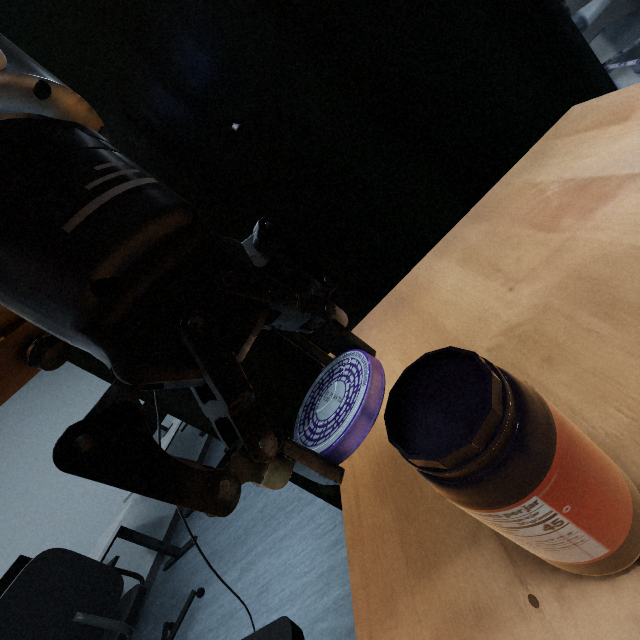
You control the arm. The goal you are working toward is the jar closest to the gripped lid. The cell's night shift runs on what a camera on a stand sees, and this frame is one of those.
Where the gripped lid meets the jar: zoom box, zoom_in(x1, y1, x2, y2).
zoom_in(230, 310, 520, 600)
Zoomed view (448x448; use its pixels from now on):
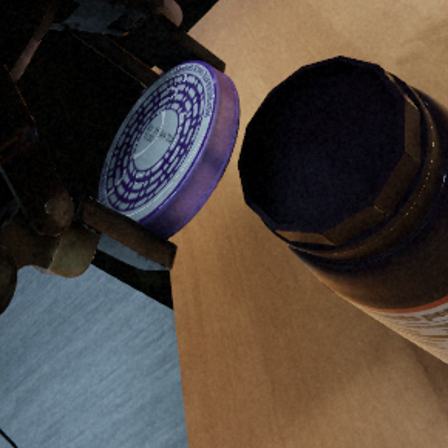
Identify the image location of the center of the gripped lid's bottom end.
[172, 149]
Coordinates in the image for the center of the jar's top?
[309, 135]
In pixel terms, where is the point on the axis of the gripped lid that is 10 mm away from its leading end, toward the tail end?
[151, 136]
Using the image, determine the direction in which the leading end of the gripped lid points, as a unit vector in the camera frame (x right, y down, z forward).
[0.77, 0.57, 0.27]
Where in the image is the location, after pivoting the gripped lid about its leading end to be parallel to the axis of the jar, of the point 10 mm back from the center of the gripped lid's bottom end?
[151, 136]
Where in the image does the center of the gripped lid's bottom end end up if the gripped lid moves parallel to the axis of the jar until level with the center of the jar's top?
[209, 174]
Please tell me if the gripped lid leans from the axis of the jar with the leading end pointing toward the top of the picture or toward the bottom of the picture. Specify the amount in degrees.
Up, 1 degree
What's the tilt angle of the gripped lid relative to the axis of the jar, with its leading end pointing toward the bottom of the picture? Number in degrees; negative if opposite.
-1
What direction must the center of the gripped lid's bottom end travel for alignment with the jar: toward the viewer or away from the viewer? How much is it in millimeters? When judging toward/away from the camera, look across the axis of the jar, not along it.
Toward, 31.6 mm
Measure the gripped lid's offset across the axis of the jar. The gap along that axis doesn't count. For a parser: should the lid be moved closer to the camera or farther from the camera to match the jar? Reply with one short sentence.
It should be moved closer to the camera.
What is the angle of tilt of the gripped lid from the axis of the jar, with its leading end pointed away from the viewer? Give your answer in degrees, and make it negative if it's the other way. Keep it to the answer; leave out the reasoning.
-1
